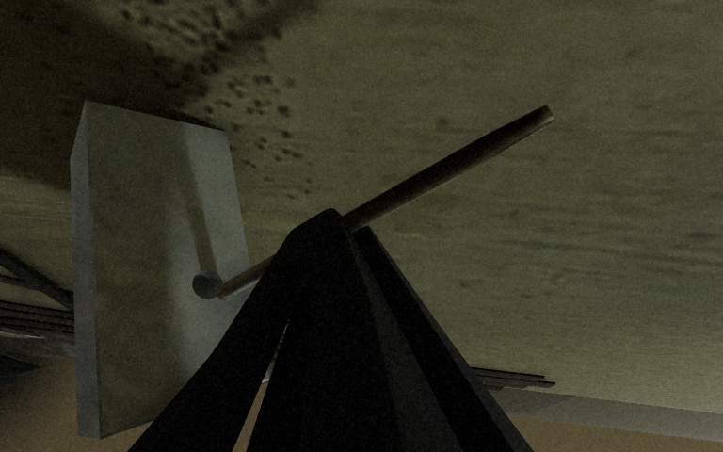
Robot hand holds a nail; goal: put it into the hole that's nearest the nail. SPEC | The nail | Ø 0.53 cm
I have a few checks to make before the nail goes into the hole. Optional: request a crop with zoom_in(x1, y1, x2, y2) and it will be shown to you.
zoom_in(170, 240, 290, 360)
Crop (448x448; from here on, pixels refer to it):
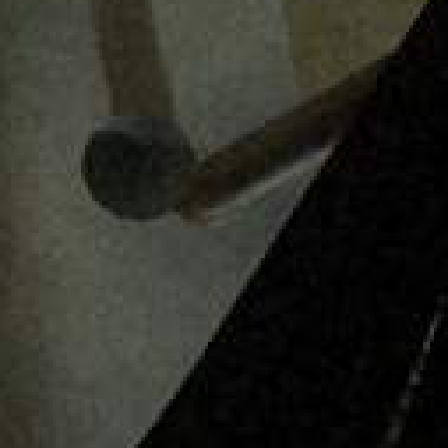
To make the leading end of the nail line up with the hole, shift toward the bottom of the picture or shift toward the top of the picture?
Up
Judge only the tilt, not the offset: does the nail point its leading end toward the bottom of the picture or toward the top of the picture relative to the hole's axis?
Down
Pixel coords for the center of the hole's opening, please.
[141, 165]
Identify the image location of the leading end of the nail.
[191, 199]
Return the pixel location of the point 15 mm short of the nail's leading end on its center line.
[315, 131]
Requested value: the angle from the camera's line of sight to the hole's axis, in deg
25 degrees
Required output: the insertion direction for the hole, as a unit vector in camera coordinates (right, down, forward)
[-0.68, 0.37, 0.64]
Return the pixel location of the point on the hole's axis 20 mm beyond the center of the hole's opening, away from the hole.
[249, 92]
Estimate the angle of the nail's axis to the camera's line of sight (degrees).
40 degrees
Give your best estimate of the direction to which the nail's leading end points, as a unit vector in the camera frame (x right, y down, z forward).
[-0.80, 0.43, 0.43]
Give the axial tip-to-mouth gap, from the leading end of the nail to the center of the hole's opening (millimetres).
3.1 mm
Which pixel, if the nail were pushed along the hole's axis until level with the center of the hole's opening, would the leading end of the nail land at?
[176, 208]
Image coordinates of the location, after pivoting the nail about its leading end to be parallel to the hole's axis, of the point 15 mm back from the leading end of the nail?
[276, 149]
